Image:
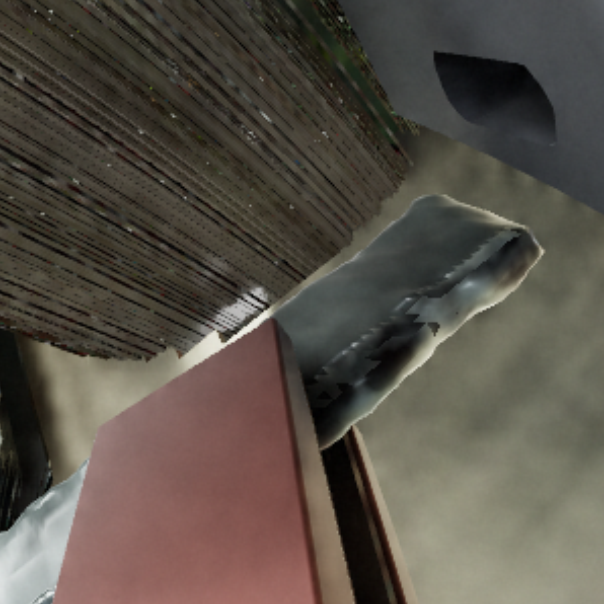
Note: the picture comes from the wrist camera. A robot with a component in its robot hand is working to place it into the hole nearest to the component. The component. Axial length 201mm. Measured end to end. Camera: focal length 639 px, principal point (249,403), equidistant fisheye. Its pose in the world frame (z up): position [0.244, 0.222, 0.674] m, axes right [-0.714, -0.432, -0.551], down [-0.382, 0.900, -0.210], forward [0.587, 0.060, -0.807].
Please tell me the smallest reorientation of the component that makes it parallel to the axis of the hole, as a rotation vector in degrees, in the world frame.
[0, 3, -10]
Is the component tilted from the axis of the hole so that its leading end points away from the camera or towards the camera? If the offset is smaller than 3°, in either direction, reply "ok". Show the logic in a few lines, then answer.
If it were straight, the component would be seen about 73° from end-on
It's seen about 67° from end-on
Its rear end leans 73 - 67 = 6° towards the camera, so its leading end points away from the camera
Answer: Away
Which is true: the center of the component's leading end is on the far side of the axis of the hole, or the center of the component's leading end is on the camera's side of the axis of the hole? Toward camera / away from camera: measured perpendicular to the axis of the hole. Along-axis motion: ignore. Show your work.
Leading end at (489,220), hole at (489,96)
Gap along the axis ≈ 3.2 mm
Pushed straight in, it lands at (510,208)
Its miss has a component of 37.2 px away from the camera
Scale that way ≈ 3.12 px/mm
Offset = 37.2 / 3.12 = 11.9 mm
Answer: Far side
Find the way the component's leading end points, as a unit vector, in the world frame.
[-0.36, -0.90, -0.25]
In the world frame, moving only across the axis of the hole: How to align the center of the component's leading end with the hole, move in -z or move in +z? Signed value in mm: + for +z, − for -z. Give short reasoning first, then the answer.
Move down in the image ≈ -11.9 mm, along [-0.61, 0.55, -0.57]
Move away from the camera ≈ -11.9 mm, along [0.60, -0.16, -0.79]
z: -11.9 × -0.57 + -11.9 × -0.79 = 16.2 mm
Answer: 16.2
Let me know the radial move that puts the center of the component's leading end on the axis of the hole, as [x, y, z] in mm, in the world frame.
[0.1, -4.6, 16.2]
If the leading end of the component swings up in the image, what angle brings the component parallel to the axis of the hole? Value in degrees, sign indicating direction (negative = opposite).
-7
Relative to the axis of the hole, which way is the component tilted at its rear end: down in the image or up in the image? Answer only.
Down
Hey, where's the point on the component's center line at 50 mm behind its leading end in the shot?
(154,483)
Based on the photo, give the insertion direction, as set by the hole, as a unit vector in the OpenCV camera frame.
[0.86, -0.49, -0.17]
